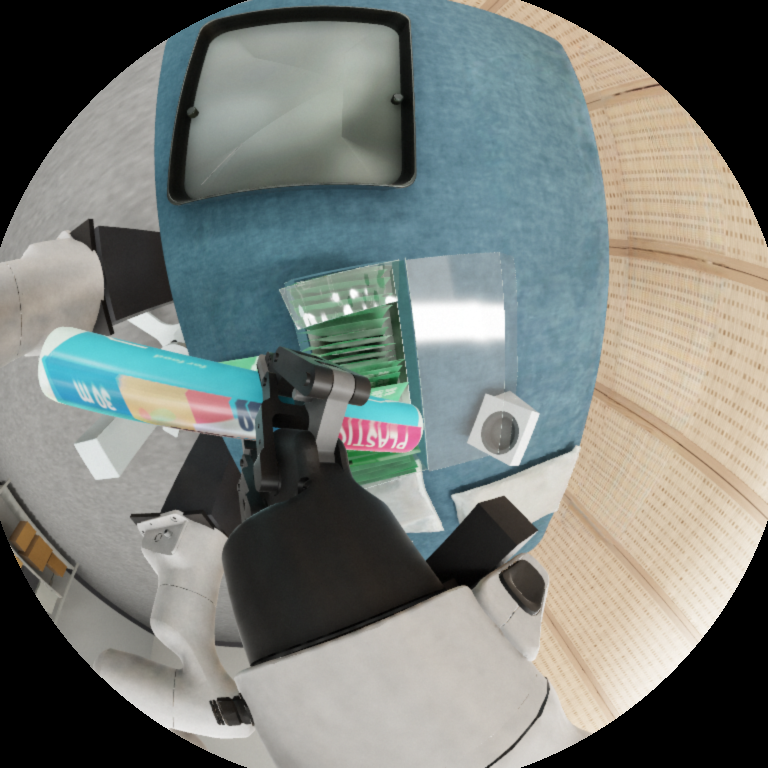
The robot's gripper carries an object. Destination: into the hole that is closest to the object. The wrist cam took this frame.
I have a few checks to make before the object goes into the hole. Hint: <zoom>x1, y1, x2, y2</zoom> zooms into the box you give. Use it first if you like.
<zoom>320, 290, 610, 580</zoom>
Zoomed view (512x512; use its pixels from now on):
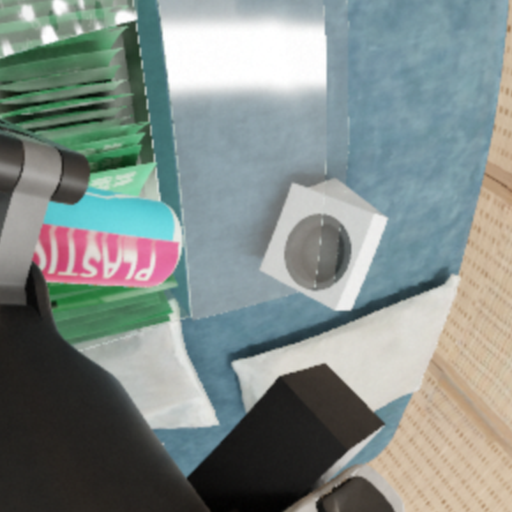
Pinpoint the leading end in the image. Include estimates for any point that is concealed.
(152, 243)
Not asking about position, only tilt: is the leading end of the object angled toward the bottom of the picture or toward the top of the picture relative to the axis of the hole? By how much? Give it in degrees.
up, 1°
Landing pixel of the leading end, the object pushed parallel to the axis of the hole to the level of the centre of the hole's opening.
(314, 263)
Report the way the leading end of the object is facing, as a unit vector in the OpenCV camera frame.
[0.77, 0.19, 0.61]
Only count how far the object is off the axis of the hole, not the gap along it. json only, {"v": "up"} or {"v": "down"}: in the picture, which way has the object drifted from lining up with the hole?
{"v": "down"}
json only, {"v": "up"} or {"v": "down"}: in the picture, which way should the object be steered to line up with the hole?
{"v": "up"}
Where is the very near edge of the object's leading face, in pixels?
(183, 249)
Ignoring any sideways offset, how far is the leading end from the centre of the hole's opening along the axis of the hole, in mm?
Can't tell exactly from this far: about 174 to 216 mm. A closer look would help.
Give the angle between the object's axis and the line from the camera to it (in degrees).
46°
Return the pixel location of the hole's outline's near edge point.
(344, 255)
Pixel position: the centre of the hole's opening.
(316, 252)
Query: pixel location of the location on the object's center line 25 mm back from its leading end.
(116, 239)
